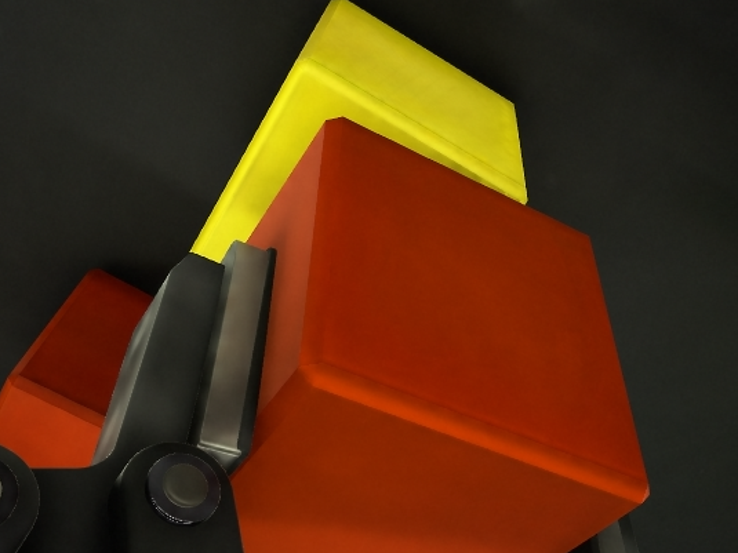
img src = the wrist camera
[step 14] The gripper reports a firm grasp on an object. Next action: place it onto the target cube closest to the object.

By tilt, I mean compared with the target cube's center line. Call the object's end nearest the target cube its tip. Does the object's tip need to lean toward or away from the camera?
It needs to lean away from the camera.

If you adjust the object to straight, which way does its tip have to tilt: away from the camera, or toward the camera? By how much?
Away from the camera, 13.2 degrees

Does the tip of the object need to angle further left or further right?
Further right

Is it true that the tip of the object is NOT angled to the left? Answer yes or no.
no

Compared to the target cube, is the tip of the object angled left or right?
Left.

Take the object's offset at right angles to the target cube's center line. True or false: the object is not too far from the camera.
True

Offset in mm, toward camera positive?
3.2 mm

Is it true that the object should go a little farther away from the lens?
Yes

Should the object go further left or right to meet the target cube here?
left

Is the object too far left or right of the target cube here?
right

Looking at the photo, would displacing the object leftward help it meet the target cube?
Yes
